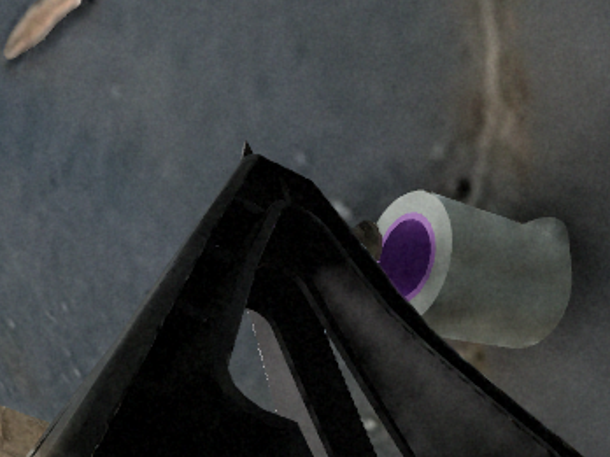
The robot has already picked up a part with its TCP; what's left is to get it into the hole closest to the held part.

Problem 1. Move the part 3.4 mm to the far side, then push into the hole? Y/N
Yes. It's already straight, so go ahead.
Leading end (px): (370, 249)
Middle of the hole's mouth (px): (403, 258)
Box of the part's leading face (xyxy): [353, 223, 387, 277]
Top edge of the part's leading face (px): (377, 223)
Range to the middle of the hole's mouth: 12.1 cm
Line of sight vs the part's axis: 56°
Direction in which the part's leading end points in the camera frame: [0.84, 0.34, 0.43]
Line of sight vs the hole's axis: 53°
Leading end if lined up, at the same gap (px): (360, 246)
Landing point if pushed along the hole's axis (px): (413, 261)
